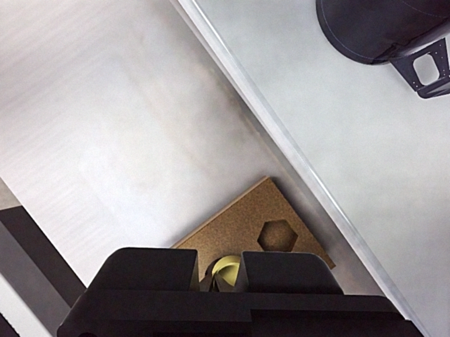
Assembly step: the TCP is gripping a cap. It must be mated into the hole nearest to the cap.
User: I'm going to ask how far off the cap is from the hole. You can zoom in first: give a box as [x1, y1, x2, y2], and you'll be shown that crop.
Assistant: [180, 210, 280, 310]
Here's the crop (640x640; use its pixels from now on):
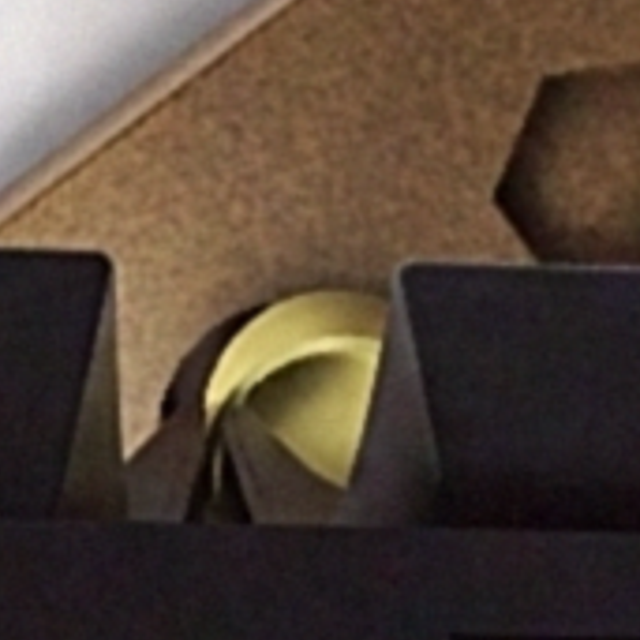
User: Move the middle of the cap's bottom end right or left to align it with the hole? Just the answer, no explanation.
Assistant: Left
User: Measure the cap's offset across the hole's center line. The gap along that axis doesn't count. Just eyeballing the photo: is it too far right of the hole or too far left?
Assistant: It's too far right.
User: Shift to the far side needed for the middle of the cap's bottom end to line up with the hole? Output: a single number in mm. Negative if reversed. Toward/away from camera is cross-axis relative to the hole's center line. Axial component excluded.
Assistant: 2.5
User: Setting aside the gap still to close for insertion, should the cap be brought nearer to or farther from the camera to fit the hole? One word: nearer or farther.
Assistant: farther
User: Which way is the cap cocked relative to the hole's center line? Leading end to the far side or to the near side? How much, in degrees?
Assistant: 2° to the far side
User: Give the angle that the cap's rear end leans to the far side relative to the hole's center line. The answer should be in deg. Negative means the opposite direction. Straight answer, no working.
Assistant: -2
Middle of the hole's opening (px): (293, 435)
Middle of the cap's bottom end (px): (333, 416)
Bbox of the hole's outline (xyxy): [157, 301, 429, 568]
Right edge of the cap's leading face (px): (461, 402)
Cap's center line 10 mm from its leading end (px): (338, 462)
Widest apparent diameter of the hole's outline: 273 px
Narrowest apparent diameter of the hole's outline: 264 px
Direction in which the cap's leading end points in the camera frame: [-0.03, 0.01, 1.00]
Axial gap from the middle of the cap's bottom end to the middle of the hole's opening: 1.3 mm
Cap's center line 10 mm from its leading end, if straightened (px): (339, 466)
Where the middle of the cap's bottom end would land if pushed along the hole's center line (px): (332, 410)
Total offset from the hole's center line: 5.6 mm
